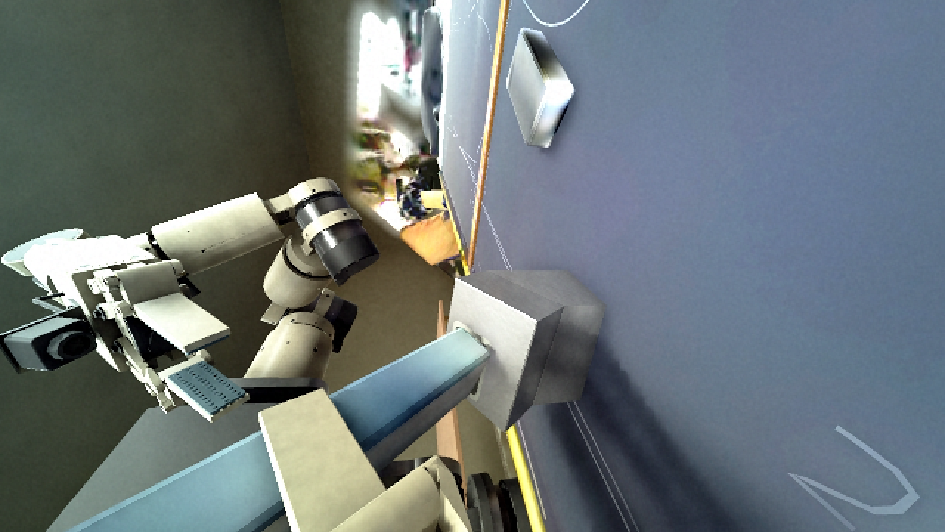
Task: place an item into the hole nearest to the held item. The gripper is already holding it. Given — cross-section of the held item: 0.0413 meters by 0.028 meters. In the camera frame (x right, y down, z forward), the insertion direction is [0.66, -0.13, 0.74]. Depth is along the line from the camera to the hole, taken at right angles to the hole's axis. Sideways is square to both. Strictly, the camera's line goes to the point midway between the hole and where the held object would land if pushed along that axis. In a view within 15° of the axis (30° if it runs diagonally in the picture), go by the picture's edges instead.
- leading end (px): (466, 359)
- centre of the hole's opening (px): (465, 360)
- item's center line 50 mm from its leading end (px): (409, 399)
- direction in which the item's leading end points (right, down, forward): [0.59, -0.15, 0.79]
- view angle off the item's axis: 46.0°
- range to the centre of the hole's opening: 20.4 cm
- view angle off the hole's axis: 49.8°
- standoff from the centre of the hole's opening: 4 mm
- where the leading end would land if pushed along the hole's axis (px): (470, 357)
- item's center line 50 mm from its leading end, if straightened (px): (404, 395)

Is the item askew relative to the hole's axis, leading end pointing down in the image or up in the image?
up

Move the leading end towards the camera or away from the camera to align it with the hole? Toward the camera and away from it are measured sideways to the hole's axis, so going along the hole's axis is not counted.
away

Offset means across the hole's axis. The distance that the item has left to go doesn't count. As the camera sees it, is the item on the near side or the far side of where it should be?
the near side

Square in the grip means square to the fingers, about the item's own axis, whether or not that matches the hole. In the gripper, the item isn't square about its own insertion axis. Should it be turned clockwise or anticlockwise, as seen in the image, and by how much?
anticlockwise, 12.4°

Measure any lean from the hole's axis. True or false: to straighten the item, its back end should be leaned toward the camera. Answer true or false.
false

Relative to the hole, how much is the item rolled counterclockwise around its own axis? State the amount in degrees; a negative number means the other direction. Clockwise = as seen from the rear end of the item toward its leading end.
-13.0

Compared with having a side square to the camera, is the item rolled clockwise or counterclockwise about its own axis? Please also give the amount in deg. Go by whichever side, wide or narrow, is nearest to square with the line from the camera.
counterclockwise, 20.9°
